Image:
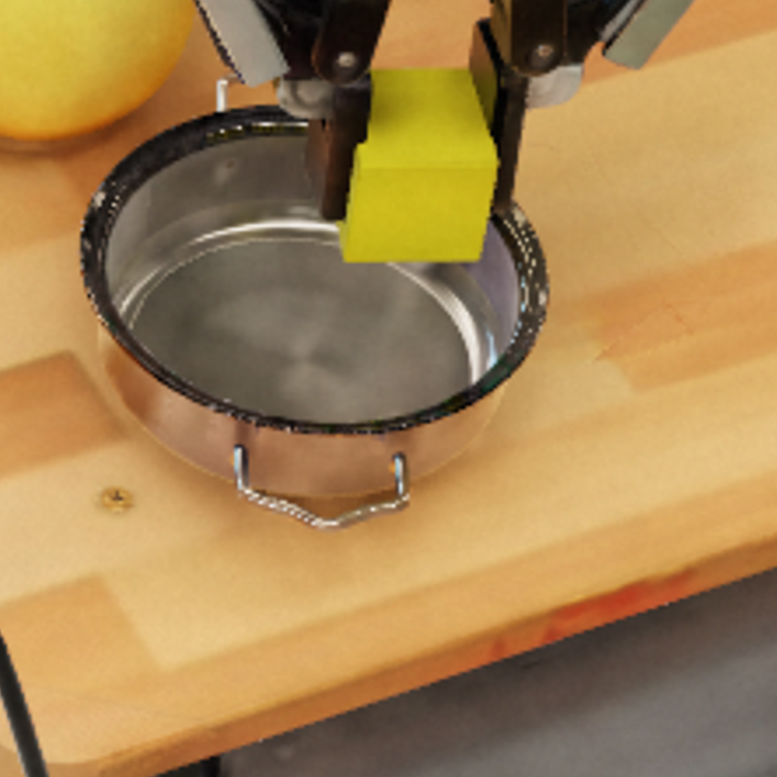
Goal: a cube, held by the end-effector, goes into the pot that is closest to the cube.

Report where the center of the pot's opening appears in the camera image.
(315, 264)
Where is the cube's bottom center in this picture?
(402, 214)
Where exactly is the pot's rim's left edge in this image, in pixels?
(90, 228)
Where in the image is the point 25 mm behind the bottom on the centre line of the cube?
(417, 129)
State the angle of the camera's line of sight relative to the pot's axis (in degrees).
46.4 degrees
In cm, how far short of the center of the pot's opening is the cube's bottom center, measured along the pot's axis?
1.88 cm
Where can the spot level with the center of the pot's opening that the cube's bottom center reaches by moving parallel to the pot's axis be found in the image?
(391, 278)
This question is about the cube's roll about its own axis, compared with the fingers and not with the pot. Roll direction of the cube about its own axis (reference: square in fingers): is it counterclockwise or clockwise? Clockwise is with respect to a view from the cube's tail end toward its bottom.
clockwise
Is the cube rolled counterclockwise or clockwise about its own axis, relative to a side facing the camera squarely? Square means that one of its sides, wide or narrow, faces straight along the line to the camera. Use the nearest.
counterclockwise
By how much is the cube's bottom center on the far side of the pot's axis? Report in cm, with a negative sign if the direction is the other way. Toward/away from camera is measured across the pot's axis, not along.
-0.05
